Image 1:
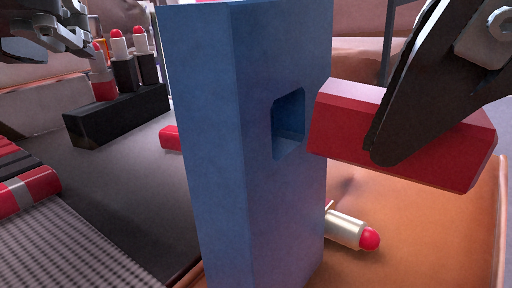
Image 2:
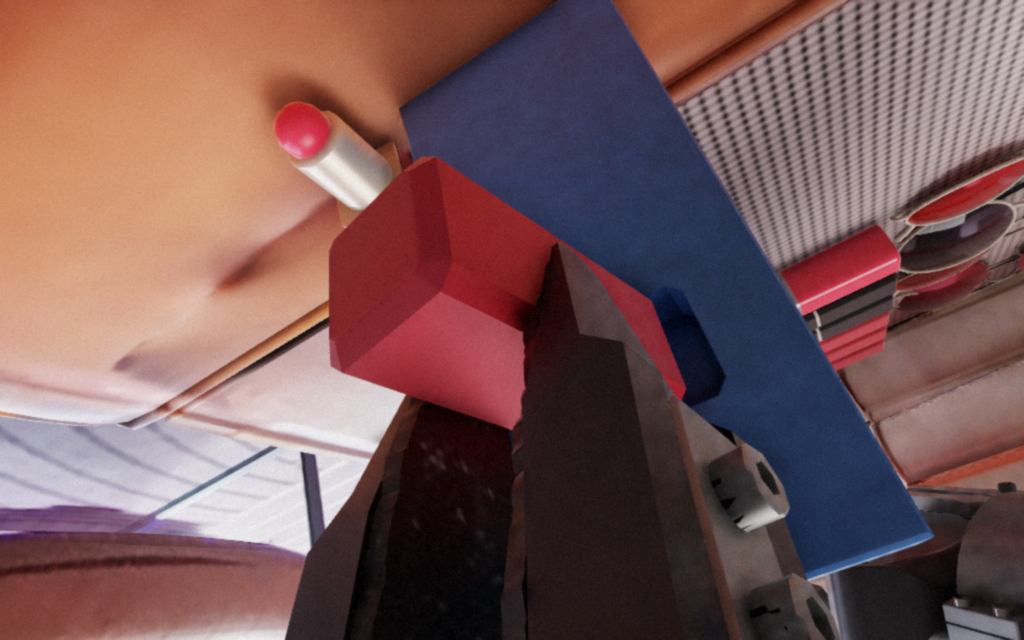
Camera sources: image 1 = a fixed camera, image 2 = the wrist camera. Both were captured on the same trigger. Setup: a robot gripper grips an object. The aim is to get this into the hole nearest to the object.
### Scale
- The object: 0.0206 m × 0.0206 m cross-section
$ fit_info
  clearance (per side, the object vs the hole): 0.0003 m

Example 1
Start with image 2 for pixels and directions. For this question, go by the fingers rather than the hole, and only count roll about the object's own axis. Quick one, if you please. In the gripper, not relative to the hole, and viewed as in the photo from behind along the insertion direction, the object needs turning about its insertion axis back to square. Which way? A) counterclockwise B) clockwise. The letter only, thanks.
A
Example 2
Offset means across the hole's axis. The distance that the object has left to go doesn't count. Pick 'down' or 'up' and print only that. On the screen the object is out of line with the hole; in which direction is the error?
down
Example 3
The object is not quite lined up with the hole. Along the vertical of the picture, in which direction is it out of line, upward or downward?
Downward
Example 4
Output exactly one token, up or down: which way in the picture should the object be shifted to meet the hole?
up
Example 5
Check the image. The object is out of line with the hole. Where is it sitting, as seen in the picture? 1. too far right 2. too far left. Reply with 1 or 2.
2
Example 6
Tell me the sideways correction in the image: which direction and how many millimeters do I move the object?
Right, 3.0 mm
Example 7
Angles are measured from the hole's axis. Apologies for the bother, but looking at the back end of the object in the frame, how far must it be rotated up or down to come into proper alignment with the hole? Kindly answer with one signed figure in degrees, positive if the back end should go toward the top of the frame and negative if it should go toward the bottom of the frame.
-4°
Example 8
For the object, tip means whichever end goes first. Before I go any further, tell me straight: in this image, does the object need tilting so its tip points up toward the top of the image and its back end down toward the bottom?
Yes
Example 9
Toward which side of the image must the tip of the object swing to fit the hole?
Left
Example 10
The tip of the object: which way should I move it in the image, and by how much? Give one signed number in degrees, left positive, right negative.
17°
